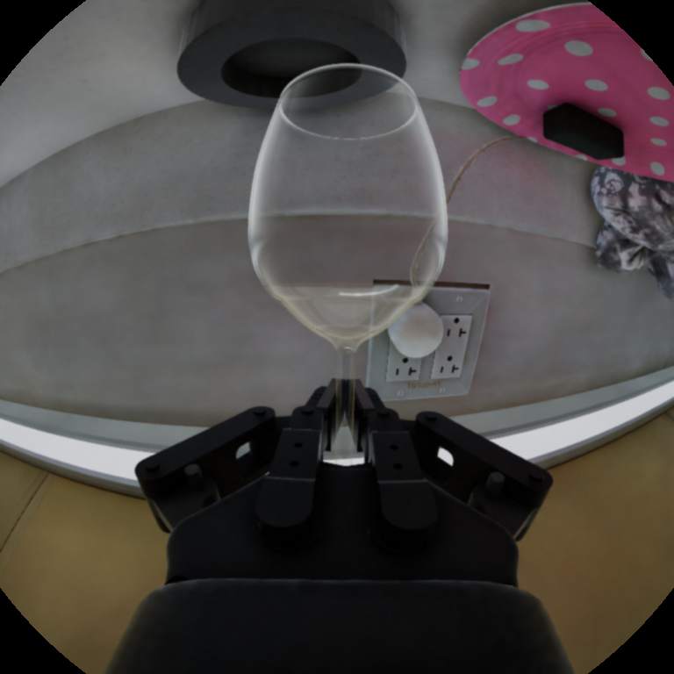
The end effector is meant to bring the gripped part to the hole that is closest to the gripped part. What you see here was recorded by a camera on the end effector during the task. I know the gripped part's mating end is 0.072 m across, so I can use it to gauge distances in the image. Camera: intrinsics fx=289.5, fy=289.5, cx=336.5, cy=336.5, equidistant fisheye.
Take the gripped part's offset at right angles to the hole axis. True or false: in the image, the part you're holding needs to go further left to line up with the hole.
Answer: True
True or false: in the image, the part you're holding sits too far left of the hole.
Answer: False
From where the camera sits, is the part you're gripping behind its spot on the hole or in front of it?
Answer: In front
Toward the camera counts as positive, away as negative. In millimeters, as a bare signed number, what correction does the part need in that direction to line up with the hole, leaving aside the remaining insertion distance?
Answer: -10.5
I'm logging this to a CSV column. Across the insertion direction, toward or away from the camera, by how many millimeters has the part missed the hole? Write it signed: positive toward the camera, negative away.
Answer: 10.5
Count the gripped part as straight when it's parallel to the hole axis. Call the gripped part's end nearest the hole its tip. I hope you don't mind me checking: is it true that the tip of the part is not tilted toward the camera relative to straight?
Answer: Yes
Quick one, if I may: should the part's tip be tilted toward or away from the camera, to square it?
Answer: Toward
